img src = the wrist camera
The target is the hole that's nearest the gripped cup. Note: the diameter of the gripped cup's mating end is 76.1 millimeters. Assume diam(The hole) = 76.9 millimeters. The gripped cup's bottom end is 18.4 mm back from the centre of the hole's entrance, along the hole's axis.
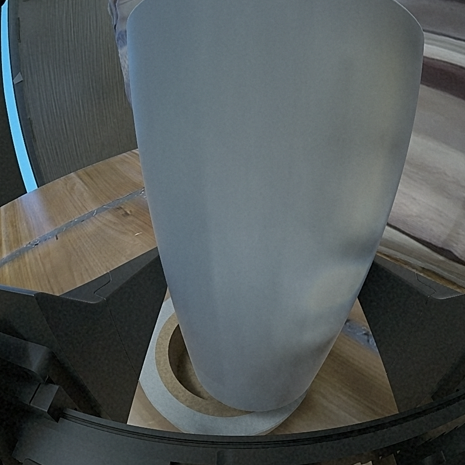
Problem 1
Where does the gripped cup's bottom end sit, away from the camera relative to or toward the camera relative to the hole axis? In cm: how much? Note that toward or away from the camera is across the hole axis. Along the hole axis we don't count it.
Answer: toward, 1.30 cm
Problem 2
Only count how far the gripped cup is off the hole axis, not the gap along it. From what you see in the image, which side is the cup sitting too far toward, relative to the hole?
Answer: The right
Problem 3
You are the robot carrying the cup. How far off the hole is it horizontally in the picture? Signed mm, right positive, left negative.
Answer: +18.8 mm
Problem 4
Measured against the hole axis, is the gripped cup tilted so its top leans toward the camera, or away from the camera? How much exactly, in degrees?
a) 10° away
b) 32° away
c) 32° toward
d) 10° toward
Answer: a
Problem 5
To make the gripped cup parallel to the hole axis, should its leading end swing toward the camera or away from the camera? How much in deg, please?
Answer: away, 10°
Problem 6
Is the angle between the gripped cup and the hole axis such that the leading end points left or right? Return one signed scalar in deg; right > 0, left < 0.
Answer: 2
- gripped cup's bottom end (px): (255, 356)
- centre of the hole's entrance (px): (225, 348)
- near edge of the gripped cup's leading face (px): (252, 412)
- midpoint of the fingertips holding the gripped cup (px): (258, 257)
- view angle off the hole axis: 26°
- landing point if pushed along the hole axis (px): (252, 368)
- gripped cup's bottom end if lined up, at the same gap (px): (225, 335)
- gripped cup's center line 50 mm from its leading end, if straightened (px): (265, 307)
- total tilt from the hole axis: 10°
